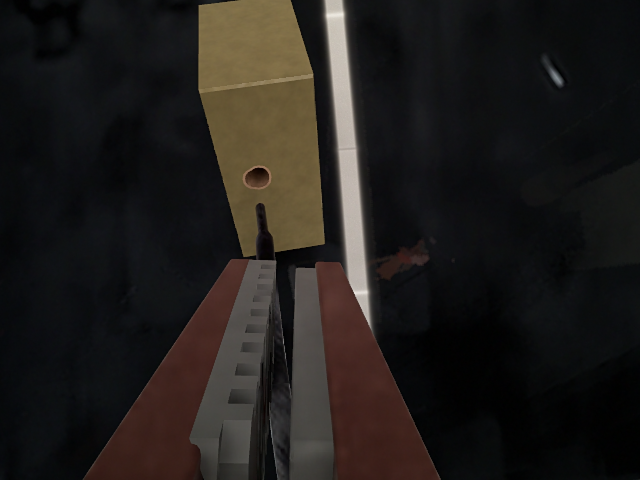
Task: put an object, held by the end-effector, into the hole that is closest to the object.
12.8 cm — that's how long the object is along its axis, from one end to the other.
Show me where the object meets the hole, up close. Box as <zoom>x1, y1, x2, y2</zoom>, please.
<zoom>200, 140, 310, 250</zoom>
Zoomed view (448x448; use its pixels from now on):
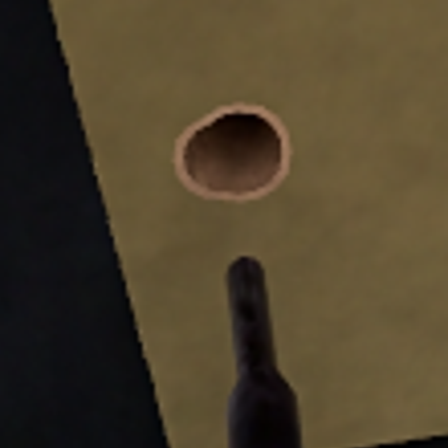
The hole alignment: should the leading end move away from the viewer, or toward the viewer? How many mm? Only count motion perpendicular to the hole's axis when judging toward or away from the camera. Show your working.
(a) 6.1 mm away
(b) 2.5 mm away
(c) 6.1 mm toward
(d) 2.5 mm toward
Leading end at (244, 274), hole at (235, 154)
Gap along the axis ≈ 2.5 mm
Pushed straight in, it lands at (240, 242)
Its miss has a component of 88.3 px away from the viewer
Scale that way ≈ 14.42 px/mm
Offset = 88.3 / 14.42 = 6.1 mm
So: c
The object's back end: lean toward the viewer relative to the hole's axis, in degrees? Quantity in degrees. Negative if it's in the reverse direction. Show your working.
Leading end at (244, 274)
10 mm back along its center line: (263, 409)
If it were straight, that would be at (261, 414)
The difference has a component of 5.1 px toward the viewer
At about 13.69 px/mm, that's 5.1 / 13.69 = 0.4 mm
Its back end leans asin(0.4 / 10) = 2° that way, so its leading end points away from the viewer
So: 2
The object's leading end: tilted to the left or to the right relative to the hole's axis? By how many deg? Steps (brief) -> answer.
Leading end at (244, 274)
10 mm back along its center line: (263, 409)
If it were straight, that would be at (261, 414)
The difference has a component of 2.4 px to the right
At about 20.48 px/mm, that's 2.4 / 20.48 = 0.1 mm
Its back end leans asin(0.1 / 10) = 1° that way, so its leading end points to the left
So: Left, 1°
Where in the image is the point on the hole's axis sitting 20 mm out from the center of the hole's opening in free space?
(271, 445)
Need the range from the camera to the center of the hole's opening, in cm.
10.2 cm
